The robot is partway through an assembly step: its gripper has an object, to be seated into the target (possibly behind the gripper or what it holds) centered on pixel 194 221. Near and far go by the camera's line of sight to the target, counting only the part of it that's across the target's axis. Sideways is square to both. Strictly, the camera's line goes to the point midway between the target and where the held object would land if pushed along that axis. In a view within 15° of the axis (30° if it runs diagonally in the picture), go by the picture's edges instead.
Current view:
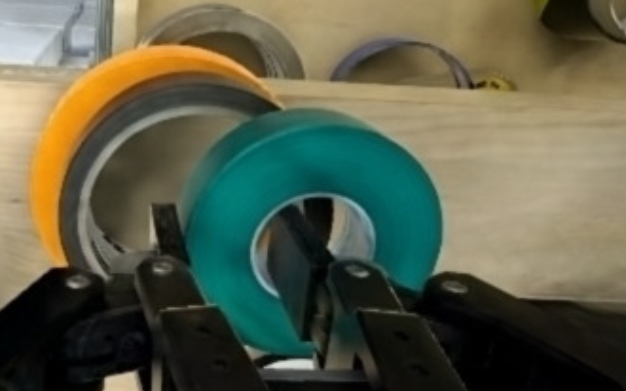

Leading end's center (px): (293, 220)
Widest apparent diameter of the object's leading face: 238 px
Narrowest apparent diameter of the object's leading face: 205 px
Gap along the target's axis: 15.9 mm

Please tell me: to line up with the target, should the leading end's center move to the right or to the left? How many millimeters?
29.3 mm left

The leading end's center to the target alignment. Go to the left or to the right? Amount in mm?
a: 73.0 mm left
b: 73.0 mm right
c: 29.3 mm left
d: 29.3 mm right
c
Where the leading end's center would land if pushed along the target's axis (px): (280, 200)
